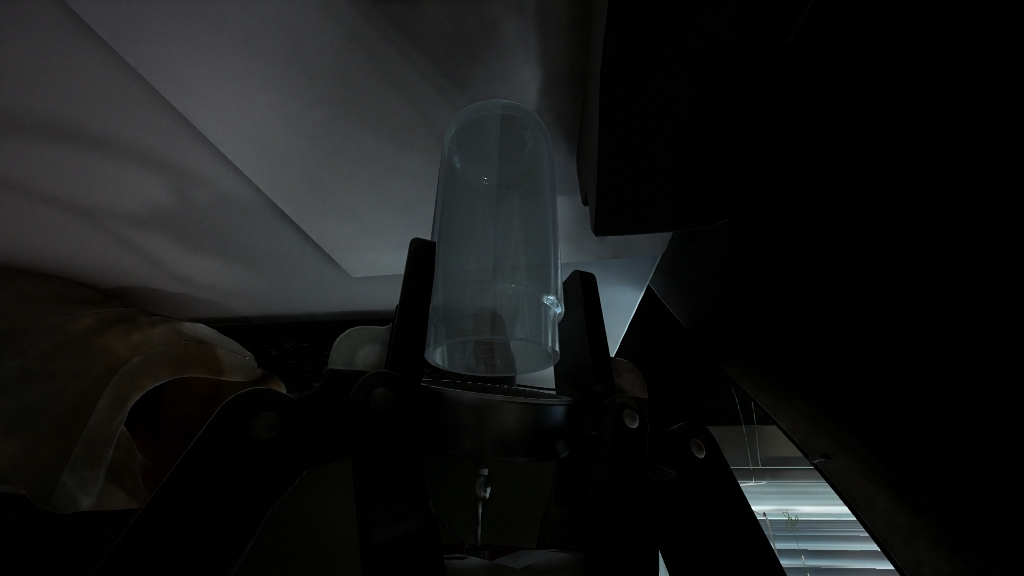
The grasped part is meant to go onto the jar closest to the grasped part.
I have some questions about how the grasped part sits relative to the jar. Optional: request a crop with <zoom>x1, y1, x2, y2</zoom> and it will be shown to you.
<zoom>310, 250, 580, 520</zoom>
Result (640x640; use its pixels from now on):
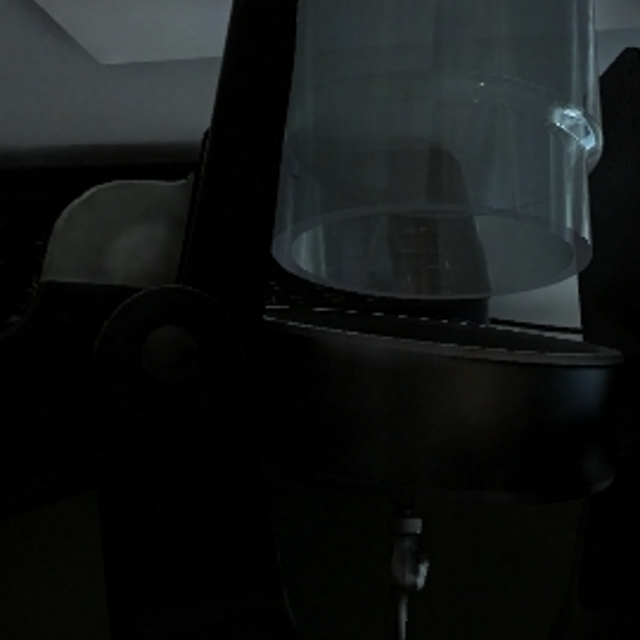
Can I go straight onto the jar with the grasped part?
Not yet. Swing the grasped part's tail end 6° right and 16° closer to the camera, pivoting on its leading end. Then slide it straight on.
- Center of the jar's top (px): [432, 259]
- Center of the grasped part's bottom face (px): [430, 328]
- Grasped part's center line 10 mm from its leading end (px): [419, 419]
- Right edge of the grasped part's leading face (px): [620, 350]
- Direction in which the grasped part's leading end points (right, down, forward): [0.11, -0.97, 0.21]
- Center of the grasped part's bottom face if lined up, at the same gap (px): [431, 330]
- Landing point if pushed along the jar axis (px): [432, 258]
